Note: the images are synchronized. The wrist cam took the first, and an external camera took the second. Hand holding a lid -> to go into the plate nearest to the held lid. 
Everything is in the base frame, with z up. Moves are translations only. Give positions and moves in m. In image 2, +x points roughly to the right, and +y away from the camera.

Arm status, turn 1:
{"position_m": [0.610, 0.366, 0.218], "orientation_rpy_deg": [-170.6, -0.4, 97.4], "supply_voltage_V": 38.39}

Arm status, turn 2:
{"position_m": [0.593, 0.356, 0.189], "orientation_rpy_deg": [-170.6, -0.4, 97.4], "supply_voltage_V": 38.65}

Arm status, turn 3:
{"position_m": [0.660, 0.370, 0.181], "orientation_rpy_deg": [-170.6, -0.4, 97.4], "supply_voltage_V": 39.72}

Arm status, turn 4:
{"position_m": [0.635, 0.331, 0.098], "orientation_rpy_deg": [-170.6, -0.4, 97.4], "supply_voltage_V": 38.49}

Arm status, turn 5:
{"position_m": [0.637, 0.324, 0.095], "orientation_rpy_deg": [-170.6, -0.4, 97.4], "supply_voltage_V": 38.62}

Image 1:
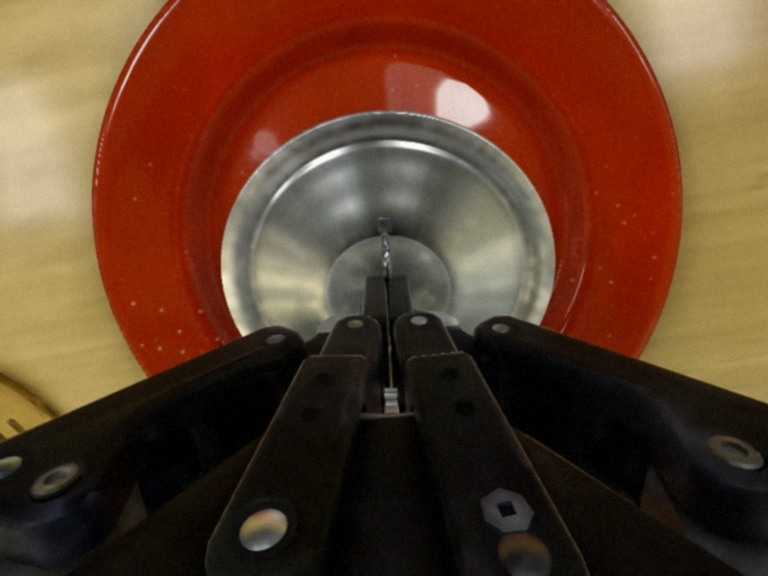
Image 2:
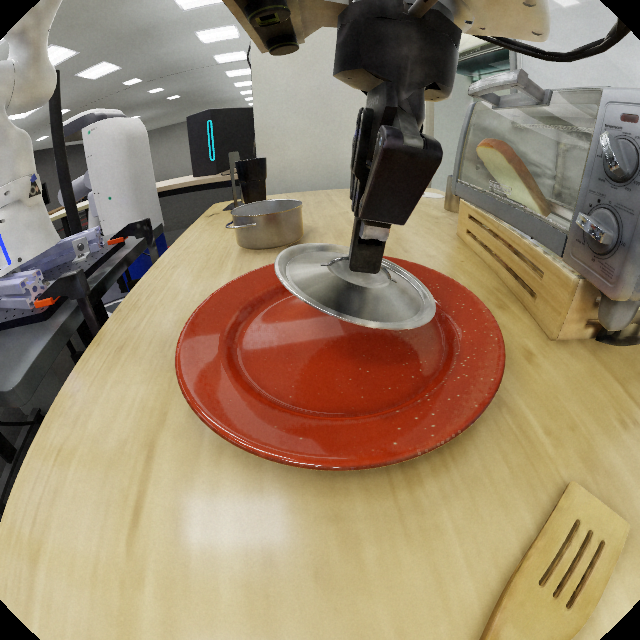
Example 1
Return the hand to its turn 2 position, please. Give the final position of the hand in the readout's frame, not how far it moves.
[0.593, 0.356, 0.189]
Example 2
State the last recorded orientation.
[-170.6, -0.4, 97.4]
